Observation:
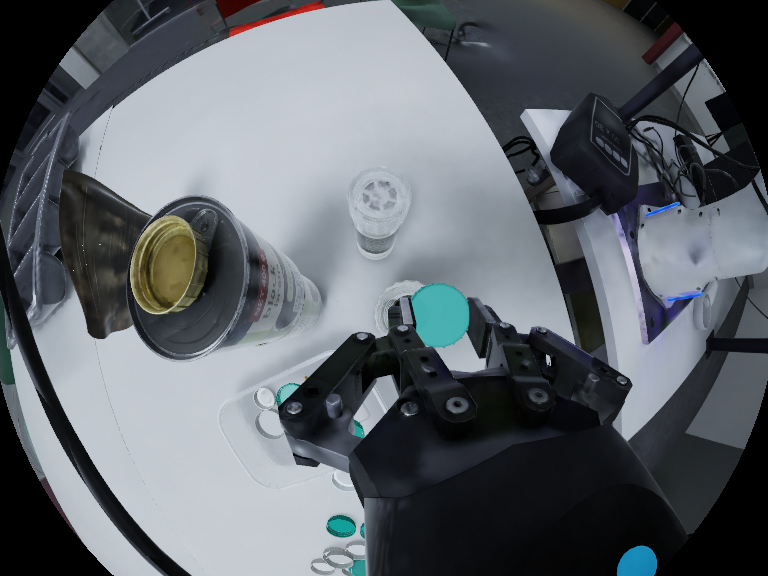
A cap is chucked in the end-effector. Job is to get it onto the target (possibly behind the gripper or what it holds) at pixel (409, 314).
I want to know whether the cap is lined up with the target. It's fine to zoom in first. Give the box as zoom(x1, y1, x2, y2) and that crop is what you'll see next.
zoom(330, 230, 510, 410)
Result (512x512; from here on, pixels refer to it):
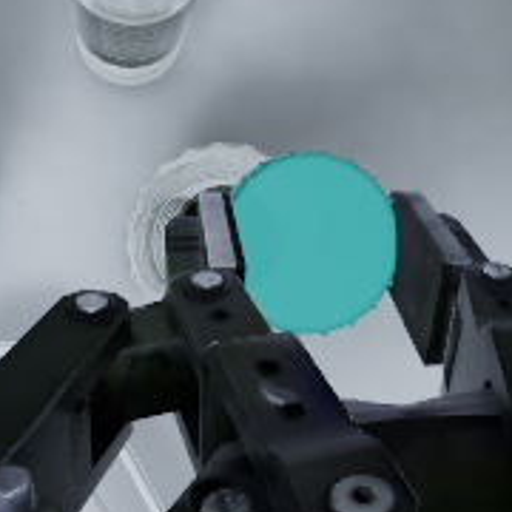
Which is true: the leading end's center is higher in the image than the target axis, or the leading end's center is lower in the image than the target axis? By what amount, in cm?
0.06 cm lower
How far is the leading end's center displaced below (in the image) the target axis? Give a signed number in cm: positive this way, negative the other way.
0.06
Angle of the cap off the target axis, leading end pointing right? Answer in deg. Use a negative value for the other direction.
4
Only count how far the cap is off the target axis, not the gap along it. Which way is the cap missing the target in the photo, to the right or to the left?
It's missing it to the right.
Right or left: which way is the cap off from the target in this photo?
It's off to the right.
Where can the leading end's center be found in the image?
[304, 243]
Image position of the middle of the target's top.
[226, 241]
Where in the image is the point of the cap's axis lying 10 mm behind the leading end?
[312, 243]
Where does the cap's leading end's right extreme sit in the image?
[391, 241]
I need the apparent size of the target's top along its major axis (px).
201
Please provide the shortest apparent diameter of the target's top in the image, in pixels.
195
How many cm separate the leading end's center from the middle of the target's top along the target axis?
Unclear when looking along the axis: probably 0.00 to 1.80 cm. A side view would help.
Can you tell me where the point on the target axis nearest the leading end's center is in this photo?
[233, 241]
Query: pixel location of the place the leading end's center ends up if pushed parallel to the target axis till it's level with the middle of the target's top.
[294, 243]
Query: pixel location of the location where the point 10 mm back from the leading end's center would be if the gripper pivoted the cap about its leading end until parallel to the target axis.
[315, 242]
